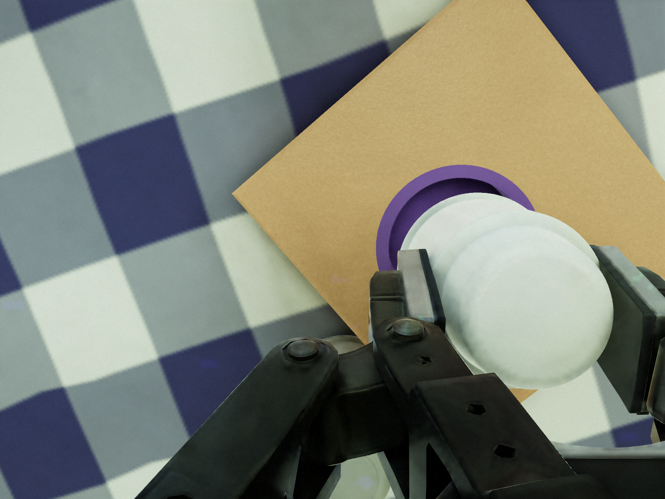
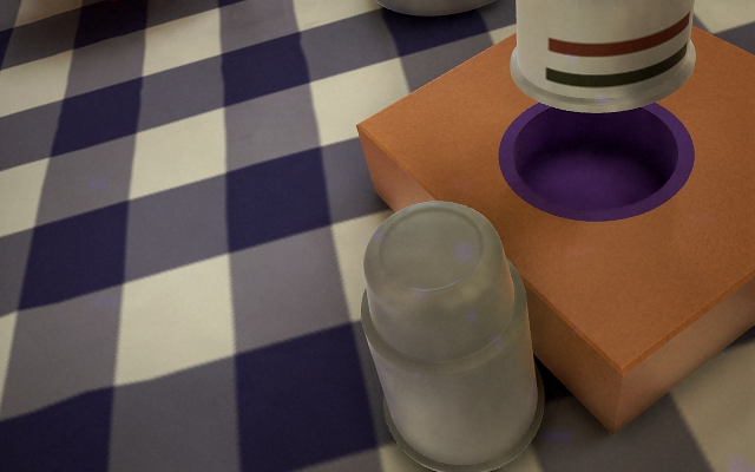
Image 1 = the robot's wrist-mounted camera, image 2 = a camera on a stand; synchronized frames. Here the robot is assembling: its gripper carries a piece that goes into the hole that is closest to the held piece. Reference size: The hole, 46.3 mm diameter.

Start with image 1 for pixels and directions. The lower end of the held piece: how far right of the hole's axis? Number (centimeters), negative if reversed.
0.02

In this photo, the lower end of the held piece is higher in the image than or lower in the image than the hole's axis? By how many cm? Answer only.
0.06 cm lower

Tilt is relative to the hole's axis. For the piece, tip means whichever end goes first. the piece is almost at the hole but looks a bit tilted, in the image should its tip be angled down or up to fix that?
its tip should be angled up.

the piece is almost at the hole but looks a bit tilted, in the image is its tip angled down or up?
its tip is angled down.
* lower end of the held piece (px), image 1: (475, 271)
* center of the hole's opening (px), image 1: (458, 247)
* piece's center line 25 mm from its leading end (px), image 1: (492, 283)
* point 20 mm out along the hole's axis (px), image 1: (468, 260)
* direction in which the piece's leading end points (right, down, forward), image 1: [0.03, -0.10, 0.99]
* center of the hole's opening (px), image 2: (592, 150)
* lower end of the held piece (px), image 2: (599, 65)
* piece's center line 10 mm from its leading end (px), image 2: (600, 30)
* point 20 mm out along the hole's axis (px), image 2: (596, 97)
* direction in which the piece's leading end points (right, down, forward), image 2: [0.18, 0.71, 0.69]
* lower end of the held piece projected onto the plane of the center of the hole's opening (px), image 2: (593, 151)
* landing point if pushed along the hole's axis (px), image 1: (459, 249)
